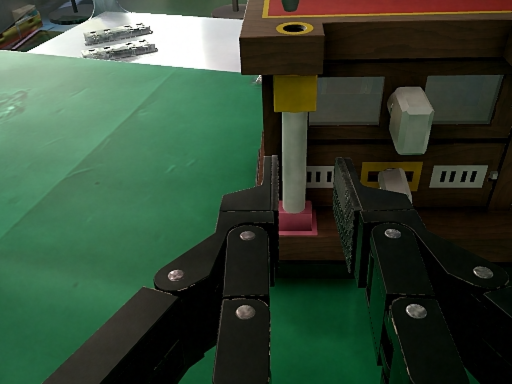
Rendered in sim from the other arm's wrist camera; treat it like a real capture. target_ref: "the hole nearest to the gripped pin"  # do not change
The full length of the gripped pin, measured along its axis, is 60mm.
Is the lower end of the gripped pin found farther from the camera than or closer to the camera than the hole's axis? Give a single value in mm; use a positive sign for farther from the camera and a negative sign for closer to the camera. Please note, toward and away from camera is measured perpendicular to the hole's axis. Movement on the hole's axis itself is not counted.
-5.8

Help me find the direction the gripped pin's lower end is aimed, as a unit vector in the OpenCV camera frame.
[0.05, 0.86, 0.51]

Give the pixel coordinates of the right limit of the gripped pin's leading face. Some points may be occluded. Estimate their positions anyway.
(298,10)

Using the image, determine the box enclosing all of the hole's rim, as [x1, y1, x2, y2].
[284, 24, 305, 31]

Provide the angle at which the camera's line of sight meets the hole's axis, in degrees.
72°

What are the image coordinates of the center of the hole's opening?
(294,28)

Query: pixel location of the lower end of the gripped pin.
(290,10)

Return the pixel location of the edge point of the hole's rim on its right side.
(305,27)

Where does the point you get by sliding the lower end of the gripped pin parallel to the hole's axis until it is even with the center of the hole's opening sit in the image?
(290,33)

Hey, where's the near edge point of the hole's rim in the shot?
(294,31)
